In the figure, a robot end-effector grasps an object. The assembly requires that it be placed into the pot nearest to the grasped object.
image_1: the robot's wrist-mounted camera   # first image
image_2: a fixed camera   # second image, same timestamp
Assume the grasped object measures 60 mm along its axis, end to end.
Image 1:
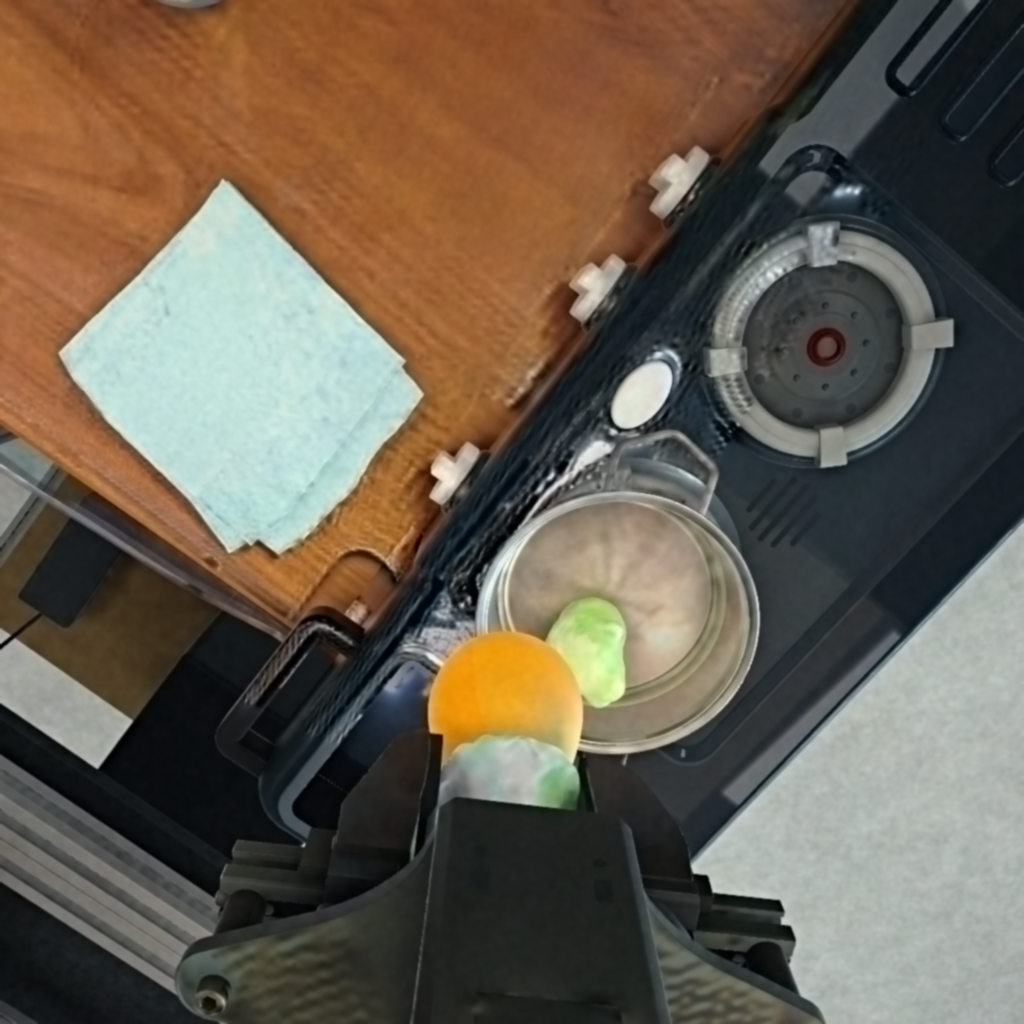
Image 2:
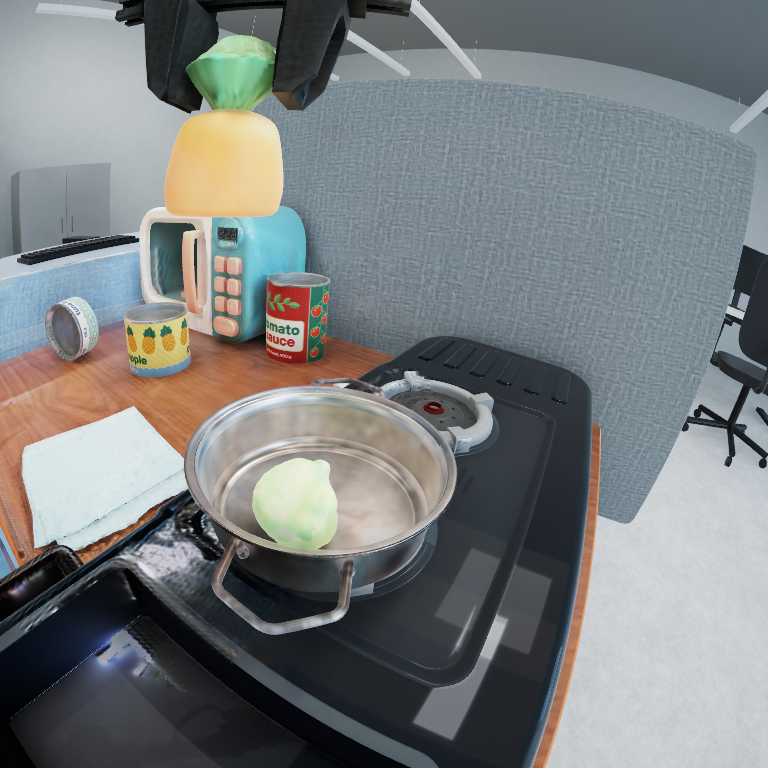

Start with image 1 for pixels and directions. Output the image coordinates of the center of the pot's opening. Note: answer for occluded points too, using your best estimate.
[617, 628]
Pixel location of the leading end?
[505, 693]
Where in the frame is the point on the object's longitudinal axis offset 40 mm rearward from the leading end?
[505, 780]
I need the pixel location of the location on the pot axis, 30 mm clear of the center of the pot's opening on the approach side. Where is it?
[626, 666]
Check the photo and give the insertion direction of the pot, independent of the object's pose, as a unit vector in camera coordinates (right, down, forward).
[0.01, -0.27, 0.96]
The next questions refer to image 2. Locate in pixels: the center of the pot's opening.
[322, 448]
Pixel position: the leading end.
[221, 213]
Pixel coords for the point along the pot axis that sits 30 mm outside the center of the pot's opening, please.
[325, 374]
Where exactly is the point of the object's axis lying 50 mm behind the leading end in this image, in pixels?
[238, 67]
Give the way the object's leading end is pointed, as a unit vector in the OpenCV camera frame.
[-0.14, 0.88, 0.45]
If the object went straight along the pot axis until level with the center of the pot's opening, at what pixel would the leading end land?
[227, 422]
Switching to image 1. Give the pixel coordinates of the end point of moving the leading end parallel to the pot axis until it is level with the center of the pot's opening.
[510, 586]
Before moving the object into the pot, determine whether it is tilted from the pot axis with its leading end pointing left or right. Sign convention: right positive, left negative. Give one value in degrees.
-1
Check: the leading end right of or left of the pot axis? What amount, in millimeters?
Left, 35.5 mm
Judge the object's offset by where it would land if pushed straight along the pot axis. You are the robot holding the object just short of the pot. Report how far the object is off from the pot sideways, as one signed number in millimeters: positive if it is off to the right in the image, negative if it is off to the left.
-35.5 mm
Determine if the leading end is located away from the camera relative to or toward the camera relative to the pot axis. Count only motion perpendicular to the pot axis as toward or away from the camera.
Toward
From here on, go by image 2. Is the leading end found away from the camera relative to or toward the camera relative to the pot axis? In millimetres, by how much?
Away, 19.0 mm
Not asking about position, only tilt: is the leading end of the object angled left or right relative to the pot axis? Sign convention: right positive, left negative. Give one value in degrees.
-1
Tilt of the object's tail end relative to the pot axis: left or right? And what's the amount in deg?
Right, 1°
